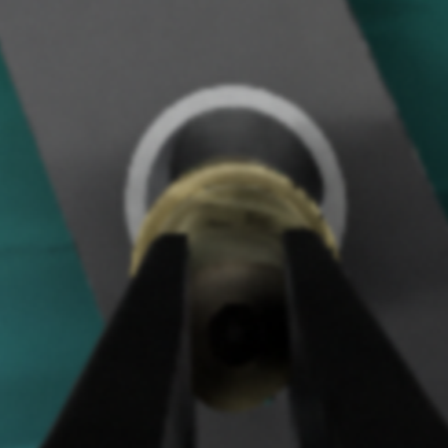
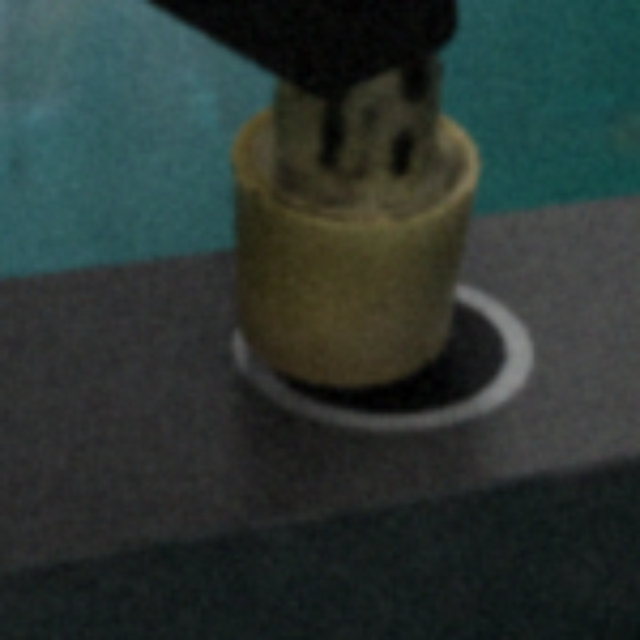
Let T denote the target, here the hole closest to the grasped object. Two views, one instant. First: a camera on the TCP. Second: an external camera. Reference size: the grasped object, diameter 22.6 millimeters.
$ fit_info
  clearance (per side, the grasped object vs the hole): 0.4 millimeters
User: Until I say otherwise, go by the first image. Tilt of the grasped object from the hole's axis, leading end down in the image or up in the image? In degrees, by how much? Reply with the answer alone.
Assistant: 1° down
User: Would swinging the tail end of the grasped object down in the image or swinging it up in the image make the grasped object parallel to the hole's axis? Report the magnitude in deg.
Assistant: 1° down
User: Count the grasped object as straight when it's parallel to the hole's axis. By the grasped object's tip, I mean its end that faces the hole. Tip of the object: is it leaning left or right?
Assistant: Left.
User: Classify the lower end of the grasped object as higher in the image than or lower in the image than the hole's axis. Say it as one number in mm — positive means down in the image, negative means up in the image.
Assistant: 4.0
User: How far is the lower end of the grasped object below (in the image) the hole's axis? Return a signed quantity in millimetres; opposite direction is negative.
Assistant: 4.0
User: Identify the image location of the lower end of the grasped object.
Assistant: (234, 239)
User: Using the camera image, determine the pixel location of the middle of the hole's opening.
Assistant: (234, 202)
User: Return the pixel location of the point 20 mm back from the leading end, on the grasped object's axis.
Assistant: (235, 276)
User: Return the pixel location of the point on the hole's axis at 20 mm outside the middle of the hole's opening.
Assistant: (220, 234)
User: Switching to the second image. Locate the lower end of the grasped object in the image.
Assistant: (343, 323)
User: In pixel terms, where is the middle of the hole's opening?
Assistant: (384, 346)
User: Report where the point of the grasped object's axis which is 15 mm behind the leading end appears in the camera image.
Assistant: (353, 195)
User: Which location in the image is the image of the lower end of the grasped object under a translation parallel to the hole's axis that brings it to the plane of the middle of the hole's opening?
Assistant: (342, 343)
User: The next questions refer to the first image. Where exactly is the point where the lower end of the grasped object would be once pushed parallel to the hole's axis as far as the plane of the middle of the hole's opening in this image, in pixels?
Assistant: (235, 235)
